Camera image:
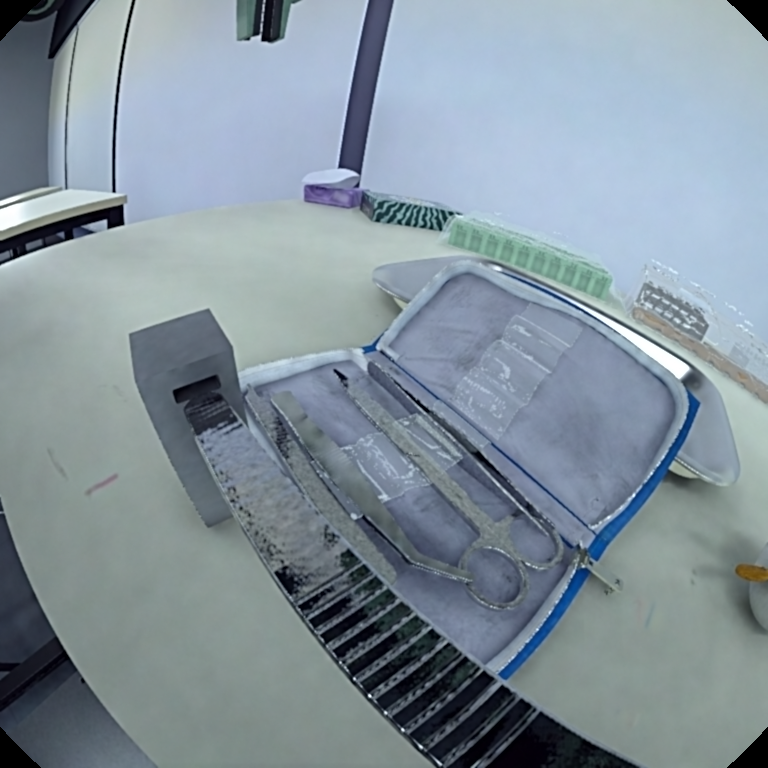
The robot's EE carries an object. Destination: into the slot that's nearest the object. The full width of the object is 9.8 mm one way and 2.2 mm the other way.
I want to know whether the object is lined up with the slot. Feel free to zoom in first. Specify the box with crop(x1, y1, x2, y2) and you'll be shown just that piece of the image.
crop(110, 330, 300, 520)
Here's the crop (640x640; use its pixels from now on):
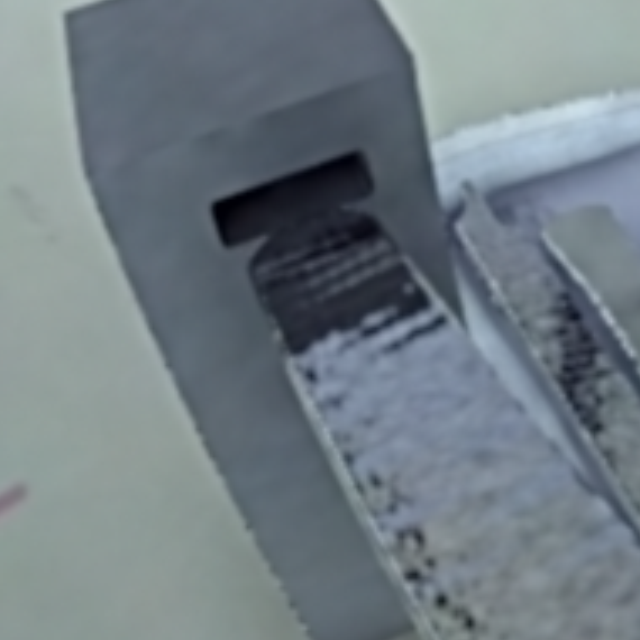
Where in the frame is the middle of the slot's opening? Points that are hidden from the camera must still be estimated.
[293, 199]
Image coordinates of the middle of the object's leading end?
[302, 231]
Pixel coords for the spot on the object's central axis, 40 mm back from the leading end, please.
[482, 518]
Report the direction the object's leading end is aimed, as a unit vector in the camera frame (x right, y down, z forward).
[-0.62, -0.27, 0.73]
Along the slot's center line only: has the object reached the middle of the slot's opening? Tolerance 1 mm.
yes
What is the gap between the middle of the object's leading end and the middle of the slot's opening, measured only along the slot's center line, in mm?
0.7 mm
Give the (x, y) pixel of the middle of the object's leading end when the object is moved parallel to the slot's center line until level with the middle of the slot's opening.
[300, 225]
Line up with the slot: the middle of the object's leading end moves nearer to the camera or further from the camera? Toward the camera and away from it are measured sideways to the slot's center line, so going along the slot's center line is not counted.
nearer
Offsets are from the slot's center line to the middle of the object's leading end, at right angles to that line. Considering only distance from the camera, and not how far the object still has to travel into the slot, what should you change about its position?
Move it closer to the camera
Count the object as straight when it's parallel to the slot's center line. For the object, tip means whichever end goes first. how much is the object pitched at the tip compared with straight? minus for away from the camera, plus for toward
-18°
